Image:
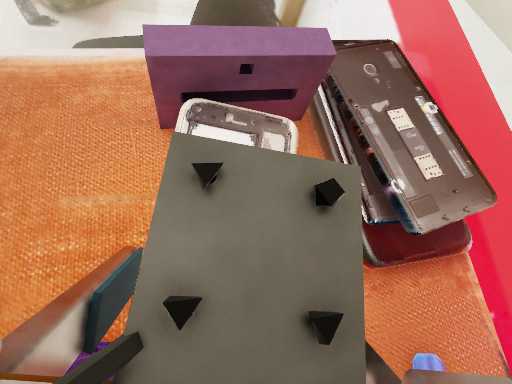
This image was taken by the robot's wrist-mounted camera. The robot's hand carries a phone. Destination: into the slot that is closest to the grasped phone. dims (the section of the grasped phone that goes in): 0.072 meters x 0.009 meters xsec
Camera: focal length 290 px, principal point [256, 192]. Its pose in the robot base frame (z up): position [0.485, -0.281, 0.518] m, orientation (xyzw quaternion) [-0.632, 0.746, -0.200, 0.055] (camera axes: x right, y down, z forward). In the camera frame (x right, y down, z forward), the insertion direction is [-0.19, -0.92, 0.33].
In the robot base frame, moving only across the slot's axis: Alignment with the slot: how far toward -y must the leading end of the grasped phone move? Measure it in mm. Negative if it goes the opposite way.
0.4
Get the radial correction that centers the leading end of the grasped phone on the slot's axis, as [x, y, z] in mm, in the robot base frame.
[0.0, -0.4, 2.1]
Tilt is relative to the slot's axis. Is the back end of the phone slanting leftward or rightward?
It slants leftward.
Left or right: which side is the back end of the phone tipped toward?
Left
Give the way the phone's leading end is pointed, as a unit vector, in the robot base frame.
[0.95, -0.31, 0.07]
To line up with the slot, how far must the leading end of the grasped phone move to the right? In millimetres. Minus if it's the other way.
0.9
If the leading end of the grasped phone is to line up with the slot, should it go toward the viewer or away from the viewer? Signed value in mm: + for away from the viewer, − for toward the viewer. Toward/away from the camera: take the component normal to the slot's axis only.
-1.9
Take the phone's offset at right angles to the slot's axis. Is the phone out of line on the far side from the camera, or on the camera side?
On the far side from the camera, 1.9 mm.
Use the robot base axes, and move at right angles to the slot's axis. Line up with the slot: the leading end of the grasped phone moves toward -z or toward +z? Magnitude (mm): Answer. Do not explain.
+z, 2.1 mm
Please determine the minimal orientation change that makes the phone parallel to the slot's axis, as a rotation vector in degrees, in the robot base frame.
[0, 4, 18]
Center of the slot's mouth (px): [241, 96]
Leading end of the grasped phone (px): [242, 110]
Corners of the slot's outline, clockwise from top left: [180, 92], [298, 88], [293, 99], [181, 104]
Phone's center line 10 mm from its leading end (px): [240, 124]
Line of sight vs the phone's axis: 56°
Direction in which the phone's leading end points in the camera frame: [0.13, -0.94, 0.32]
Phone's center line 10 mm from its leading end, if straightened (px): [245, 124]
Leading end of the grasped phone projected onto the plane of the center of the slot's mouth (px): [240, 98]
